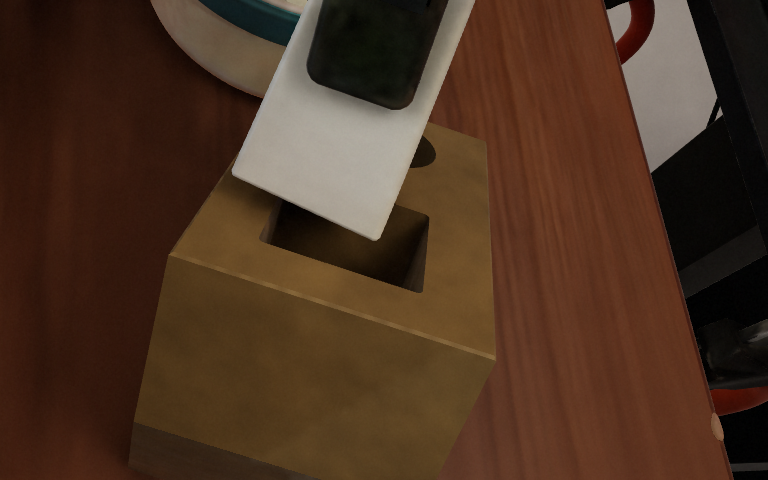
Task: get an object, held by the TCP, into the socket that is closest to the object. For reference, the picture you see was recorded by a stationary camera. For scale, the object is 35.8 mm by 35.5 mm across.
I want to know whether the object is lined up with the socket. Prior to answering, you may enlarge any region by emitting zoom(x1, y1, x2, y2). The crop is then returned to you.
zoom(130, 0, 530, 400)
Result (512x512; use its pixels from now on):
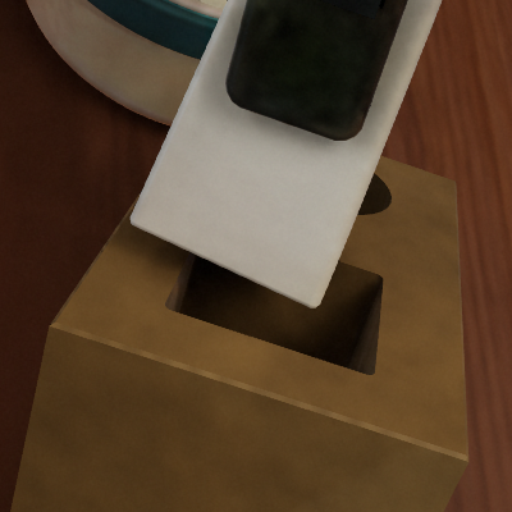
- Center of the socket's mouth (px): x=283, y=290
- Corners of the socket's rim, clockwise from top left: x=207, y=217, x=384, y=276, x=374, y=377, x=161, y=307
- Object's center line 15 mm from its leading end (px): x=275, y=160
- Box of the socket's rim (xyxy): [161, 217, 384, 377]
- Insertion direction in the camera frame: [-0.31, 0.82, 0.49]
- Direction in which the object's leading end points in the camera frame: [-0.38, 0.79, 0.49]
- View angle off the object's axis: 63.2°
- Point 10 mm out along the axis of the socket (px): x=299, y=244
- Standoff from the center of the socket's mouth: 5.6 mm

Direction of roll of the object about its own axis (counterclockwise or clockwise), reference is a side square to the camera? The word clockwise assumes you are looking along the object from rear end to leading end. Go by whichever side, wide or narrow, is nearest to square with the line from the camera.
Clockwise

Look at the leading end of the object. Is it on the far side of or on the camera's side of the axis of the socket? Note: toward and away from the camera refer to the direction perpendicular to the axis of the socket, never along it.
Far side

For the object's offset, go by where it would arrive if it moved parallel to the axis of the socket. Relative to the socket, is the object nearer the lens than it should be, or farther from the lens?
Farther

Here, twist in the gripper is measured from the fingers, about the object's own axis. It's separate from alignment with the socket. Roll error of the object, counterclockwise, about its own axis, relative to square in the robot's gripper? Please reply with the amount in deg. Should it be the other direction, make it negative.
-5.3

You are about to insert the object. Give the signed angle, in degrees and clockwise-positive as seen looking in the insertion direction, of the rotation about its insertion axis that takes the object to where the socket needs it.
-5.5°
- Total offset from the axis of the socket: 12.5 mm
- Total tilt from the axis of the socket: 4.5°
